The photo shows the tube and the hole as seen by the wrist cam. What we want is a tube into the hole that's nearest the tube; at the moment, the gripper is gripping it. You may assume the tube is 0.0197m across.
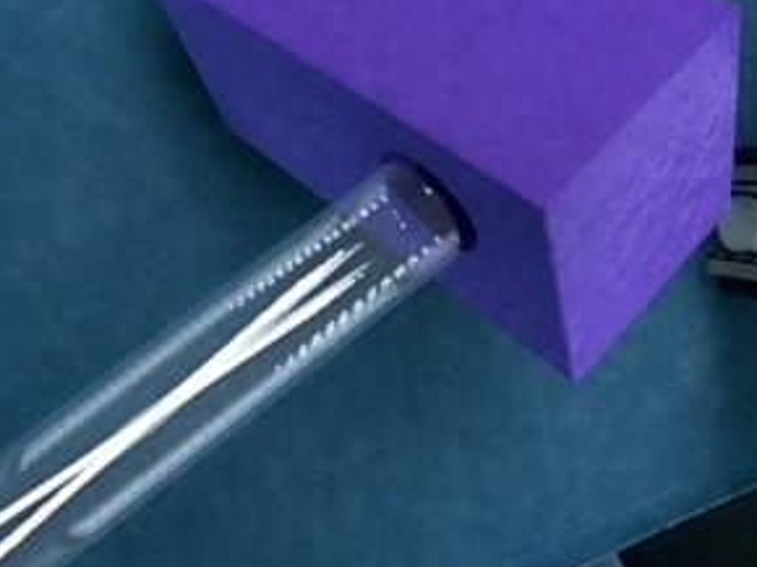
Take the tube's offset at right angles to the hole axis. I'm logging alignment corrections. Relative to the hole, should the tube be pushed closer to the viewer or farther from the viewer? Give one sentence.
It should be pushed farther from the viewer.

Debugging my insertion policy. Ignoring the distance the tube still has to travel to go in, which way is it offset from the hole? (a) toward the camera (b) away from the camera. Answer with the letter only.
a

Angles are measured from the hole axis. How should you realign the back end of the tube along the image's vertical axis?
Tilt it down

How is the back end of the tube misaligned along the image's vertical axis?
Tilted up

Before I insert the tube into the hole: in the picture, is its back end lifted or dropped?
Lifted

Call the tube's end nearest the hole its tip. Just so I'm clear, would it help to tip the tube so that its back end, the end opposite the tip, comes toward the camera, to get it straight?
No

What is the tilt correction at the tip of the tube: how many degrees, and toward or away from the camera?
5° toward the camera
